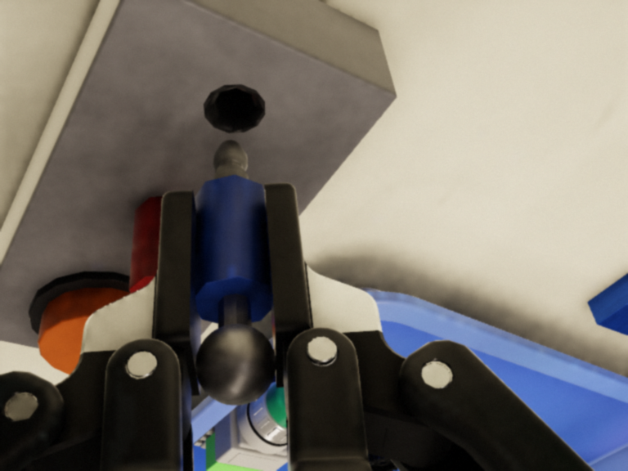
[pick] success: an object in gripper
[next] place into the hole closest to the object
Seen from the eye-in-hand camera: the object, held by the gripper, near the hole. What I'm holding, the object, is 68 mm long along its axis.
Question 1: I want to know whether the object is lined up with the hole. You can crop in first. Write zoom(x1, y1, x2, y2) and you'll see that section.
zoom(100, 20, 320, 240)
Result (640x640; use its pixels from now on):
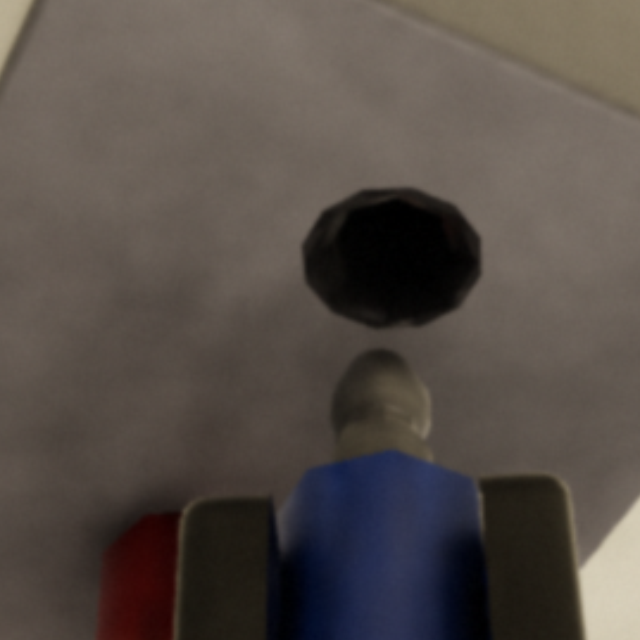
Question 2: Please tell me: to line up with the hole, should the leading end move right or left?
Right
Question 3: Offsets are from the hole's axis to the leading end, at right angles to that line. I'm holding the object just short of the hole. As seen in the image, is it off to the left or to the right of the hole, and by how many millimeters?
To the left, 1.5 mm
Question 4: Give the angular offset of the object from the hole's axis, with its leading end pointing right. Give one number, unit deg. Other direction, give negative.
1
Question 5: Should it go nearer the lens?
Yes
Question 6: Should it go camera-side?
Yes.
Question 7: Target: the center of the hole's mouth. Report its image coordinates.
(392, 260)
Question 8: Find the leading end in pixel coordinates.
(379, 369)
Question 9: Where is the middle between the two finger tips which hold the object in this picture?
(382, 575)
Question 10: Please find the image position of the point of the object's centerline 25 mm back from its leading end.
(385, 594)
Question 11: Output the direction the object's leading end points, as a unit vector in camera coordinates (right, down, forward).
[-0.09, -0.75, 0.65]
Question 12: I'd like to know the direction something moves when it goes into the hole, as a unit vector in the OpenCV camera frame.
[-0.10, -0.75, 0.66]
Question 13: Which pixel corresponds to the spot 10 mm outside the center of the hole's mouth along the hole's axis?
(396, 337)
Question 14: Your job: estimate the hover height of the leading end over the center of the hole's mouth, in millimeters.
11.2 mm
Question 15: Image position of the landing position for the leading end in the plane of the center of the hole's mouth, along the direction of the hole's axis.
(375, 282)
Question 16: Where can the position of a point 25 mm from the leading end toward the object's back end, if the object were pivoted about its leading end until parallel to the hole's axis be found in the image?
(388, 593)
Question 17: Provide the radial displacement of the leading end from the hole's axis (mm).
2.8 mm
